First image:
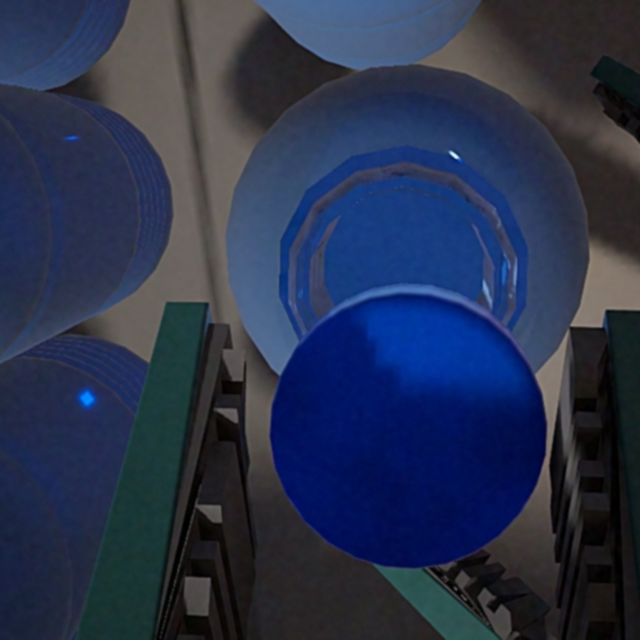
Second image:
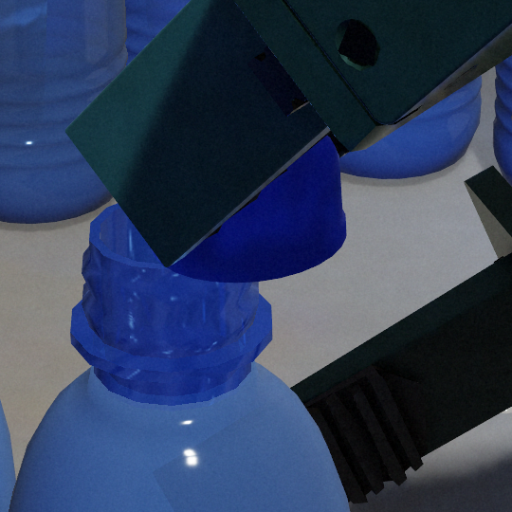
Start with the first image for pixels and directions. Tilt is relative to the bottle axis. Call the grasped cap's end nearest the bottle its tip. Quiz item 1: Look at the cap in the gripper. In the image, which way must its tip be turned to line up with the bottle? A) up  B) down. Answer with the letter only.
A

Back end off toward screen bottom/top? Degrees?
Toward screen top, 4°

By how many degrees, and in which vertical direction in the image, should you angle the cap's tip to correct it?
4° up

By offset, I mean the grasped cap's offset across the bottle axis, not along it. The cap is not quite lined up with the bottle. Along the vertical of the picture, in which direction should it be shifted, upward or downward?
Upward

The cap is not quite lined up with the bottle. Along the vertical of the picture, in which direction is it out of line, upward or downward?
Downward

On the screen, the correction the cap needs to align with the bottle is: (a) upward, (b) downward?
(a) upward

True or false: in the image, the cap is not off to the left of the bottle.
True
